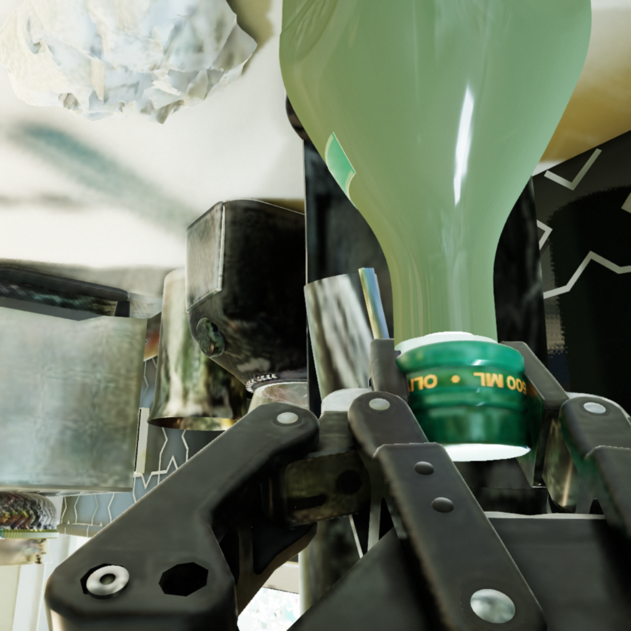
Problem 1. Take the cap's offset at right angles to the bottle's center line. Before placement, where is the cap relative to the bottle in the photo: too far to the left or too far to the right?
It's too far to the right.
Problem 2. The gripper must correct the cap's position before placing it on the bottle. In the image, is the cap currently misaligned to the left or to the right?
To the right
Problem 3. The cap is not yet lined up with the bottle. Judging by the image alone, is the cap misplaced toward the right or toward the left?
Toward the right
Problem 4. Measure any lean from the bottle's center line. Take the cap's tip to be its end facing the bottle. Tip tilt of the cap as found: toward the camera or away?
As found, the tip is tilted 3° away from the camera.
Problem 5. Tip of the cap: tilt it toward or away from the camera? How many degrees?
Toward, 3°
